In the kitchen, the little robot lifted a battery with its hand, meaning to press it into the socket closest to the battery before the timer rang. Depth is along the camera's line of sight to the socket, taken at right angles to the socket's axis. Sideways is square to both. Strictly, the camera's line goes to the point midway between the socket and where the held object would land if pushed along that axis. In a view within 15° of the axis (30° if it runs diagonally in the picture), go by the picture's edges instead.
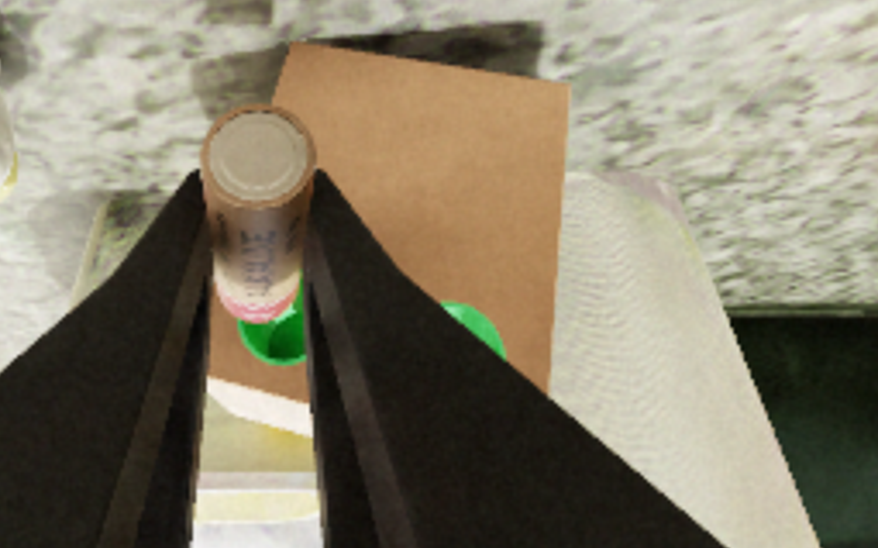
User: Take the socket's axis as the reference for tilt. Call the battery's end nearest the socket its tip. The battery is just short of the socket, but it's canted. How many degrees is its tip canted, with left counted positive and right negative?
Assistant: +9°
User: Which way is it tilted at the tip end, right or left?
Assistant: left
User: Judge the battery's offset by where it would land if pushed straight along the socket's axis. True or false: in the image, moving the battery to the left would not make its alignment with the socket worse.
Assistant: False
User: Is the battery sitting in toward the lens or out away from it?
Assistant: out
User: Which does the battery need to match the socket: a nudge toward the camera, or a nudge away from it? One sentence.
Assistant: It needs a nudge toward the camera.
